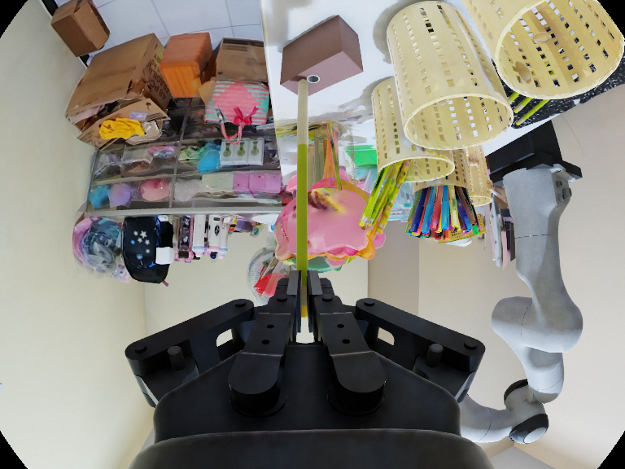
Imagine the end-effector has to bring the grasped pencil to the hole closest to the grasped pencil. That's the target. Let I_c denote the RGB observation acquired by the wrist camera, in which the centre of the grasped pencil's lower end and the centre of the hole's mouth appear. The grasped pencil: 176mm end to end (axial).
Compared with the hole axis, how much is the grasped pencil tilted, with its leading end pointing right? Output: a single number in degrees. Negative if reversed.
0

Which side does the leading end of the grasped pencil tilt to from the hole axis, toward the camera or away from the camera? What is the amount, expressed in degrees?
Away, 4°

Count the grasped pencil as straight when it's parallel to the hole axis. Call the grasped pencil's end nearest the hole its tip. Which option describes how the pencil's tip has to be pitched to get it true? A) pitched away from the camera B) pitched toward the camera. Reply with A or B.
B

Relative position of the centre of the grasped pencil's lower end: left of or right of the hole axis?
Left

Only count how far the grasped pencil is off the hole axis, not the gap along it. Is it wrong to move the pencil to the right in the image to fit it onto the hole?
No
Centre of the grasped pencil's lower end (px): (303, 81)
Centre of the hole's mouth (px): (313, 79)
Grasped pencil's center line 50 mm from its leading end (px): (302, 130)
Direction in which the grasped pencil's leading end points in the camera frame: [-0.01, -0.99, 0.17]
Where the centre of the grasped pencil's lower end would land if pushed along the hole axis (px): (303, 78)
